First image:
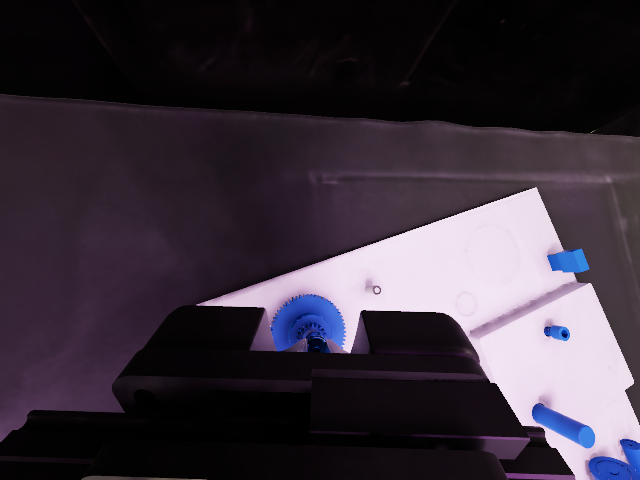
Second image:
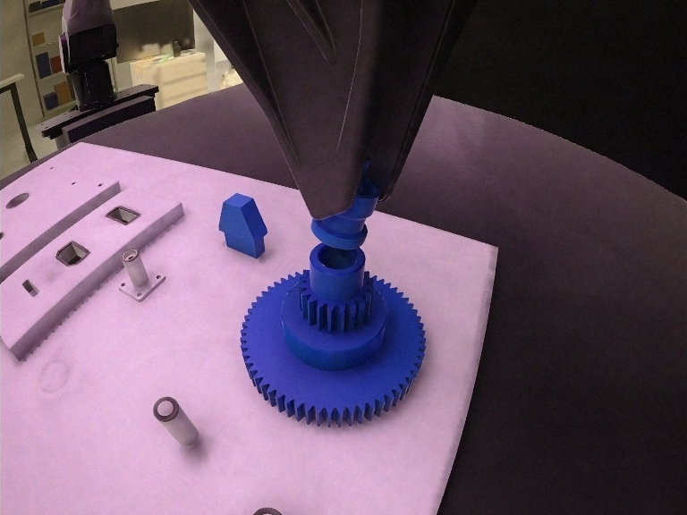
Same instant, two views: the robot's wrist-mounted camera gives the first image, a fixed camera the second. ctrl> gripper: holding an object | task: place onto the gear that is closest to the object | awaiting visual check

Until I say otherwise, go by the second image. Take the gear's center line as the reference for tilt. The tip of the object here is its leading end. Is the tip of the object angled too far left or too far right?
Too far left

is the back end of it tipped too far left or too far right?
right

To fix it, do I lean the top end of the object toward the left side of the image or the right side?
Left side

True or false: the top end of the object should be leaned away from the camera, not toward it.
False
